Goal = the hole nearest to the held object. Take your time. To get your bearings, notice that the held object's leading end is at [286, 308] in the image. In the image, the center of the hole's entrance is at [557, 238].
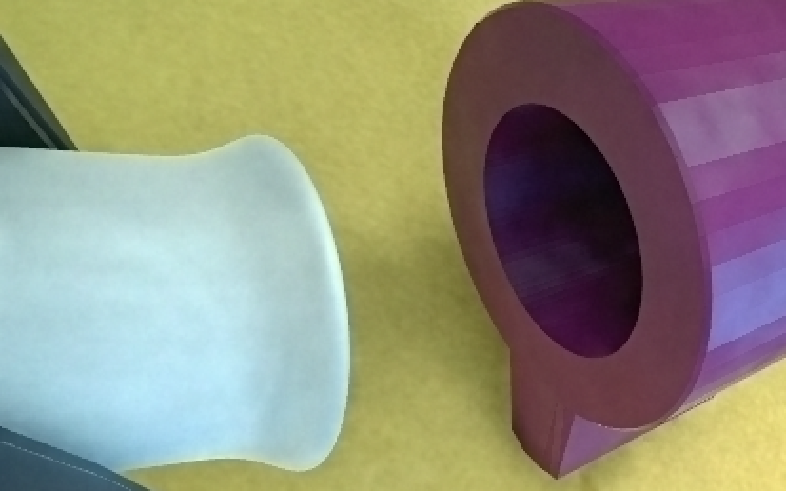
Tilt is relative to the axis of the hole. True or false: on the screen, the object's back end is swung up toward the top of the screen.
True
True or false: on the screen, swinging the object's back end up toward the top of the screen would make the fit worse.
True
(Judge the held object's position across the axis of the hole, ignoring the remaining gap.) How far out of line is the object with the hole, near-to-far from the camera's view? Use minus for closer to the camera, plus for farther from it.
-4.5 mm
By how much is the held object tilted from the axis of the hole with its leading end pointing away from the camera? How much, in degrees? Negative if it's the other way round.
3
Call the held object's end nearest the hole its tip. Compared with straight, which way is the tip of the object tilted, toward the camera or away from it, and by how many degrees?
Away from the camera, 3°
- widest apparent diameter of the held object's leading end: 335 px
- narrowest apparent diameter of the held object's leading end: 116 px
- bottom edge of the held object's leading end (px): [312, 468]
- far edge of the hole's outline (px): [498, 255]
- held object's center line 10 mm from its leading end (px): [157, 313]
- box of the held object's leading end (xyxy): [231, 136, 355, 468]
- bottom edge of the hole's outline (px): [598, 358]
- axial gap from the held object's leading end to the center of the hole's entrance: 33.0 mm
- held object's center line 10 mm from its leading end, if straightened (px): [166, 343]
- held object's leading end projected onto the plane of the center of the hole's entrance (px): [574, 223]
